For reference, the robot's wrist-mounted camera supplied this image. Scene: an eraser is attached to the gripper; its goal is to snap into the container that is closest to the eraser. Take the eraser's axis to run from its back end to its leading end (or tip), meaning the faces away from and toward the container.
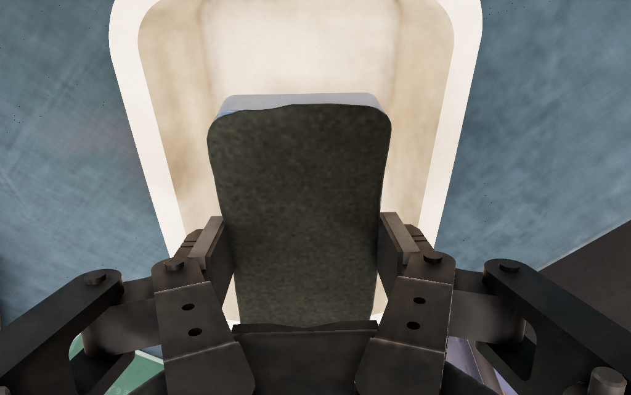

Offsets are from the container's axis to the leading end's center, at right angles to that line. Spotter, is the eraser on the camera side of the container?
No

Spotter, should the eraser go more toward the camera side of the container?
Yes

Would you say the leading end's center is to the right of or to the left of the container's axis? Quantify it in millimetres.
Right, 0.7 mm

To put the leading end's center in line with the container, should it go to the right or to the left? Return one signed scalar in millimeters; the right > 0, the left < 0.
-0.7

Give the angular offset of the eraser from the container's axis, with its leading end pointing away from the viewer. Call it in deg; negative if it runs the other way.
5

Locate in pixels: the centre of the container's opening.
(301, 200)

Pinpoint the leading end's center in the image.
(303, 222)

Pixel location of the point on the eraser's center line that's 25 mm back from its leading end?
(304, 264)

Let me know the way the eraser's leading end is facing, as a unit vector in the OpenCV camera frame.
[-0.04, -0.55, 0.84]

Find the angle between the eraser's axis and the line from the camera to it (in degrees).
37°

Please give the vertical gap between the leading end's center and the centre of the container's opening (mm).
6.8 mm

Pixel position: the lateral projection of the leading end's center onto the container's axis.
(302, 211)

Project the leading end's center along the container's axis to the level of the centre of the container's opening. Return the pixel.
(303, 211)

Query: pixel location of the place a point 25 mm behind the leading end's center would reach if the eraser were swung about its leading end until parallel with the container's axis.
(304, 268)

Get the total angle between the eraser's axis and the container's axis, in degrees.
5°
